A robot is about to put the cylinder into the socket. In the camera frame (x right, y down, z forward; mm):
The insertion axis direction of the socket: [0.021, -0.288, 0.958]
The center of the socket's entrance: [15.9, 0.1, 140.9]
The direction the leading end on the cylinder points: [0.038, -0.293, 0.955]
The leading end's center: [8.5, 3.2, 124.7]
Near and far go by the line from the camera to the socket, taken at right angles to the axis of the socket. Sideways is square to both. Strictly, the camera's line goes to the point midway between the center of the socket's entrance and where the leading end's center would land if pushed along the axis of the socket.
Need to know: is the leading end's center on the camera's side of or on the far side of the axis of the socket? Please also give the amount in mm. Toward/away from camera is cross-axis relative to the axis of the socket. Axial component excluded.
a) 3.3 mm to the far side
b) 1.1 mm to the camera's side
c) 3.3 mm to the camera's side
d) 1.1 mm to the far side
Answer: c
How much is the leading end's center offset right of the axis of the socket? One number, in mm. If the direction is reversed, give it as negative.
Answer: -6.5
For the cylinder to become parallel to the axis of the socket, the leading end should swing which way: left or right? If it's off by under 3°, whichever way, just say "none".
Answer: none
